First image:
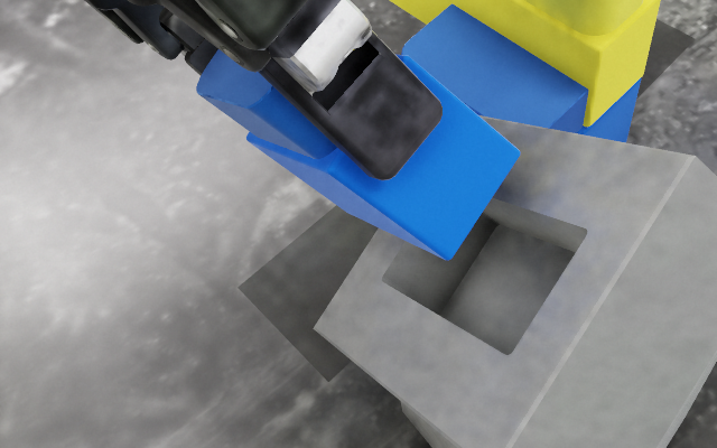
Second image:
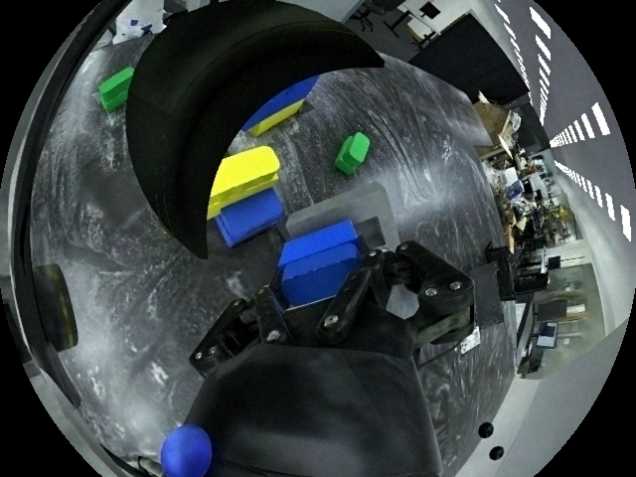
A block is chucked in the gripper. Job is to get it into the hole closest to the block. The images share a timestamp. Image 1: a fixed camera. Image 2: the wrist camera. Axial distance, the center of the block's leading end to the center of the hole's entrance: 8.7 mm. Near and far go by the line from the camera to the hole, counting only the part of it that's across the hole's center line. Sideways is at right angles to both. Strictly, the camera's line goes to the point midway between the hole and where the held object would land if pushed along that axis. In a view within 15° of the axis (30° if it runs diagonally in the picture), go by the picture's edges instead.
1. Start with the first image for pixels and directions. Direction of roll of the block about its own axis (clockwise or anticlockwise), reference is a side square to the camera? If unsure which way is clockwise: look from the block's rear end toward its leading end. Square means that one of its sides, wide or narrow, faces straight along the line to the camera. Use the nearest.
Anticlockwise
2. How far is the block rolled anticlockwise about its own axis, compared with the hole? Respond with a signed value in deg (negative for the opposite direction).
0
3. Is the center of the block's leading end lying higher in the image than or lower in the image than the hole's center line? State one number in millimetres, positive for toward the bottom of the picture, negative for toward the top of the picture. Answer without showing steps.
-7.6
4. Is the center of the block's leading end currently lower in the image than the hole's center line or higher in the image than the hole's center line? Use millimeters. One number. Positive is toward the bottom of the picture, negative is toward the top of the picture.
-7.6
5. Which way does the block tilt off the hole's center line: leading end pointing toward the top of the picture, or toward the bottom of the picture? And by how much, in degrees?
Down, 1 degree
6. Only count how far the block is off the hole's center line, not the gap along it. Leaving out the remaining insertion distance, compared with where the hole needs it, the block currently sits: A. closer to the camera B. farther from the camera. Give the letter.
B
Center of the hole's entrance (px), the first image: (472, 258)
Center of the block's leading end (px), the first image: (424, 185)
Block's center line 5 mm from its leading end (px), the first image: (411, 174)
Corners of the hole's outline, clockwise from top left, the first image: (443, 181), (590, 229), (509, 357), (380, 280)
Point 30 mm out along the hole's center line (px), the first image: (384, 193)
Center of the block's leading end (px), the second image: (322, 246)
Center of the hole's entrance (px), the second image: (350, 242)
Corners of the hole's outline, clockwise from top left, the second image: (313, 240), (377, 215), (385, 244), (325, 266)
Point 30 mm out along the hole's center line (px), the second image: (355, 258)
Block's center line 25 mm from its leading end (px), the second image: (323, 260)
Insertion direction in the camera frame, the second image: [-0.02, -0.43, 0.90]
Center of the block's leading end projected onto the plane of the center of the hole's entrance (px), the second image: (322, 241)
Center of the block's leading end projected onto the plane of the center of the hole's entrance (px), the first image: (447, 202)
